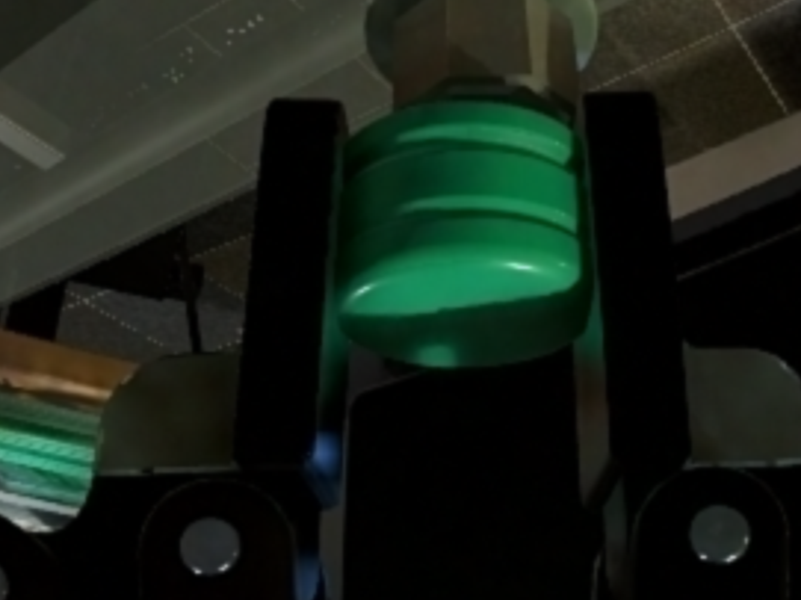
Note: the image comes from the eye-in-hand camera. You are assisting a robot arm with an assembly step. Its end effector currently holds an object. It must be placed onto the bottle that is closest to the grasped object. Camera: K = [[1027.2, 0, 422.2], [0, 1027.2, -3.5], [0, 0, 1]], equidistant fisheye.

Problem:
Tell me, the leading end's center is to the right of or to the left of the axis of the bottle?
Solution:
left

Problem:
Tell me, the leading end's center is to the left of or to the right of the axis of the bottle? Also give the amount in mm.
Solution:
left, 2 mm

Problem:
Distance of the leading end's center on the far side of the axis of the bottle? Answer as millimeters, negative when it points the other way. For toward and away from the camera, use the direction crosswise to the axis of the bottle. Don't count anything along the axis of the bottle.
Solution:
0

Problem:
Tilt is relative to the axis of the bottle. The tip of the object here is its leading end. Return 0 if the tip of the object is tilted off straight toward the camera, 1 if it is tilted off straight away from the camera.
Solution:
0

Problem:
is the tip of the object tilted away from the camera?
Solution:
no

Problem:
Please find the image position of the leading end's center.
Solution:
[463, 172]

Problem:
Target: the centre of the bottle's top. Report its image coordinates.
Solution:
[486, 138]

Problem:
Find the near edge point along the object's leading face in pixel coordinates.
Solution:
[459, 97]

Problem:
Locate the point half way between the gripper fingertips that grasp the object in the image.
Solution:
[462, 151]

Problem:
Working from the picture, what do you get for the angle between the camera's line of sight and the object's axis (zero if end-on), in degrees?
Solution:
58 degrees

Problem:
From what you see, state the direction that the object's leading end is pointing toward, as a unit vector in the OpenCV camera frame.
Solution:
[0.01, -0.75, 0.66]

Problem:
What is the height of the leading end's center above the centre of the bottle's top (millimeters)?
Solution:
4 mm

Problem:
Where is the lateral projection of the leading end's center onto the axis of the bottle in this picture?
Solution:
[488, 169]

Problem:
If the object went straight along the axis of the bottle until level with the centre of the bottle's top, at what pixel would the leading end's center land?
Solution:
[462, 140]

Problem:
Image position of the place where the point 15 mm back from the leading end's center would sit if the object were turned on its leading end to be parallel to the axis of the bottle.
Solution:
[466, 301]
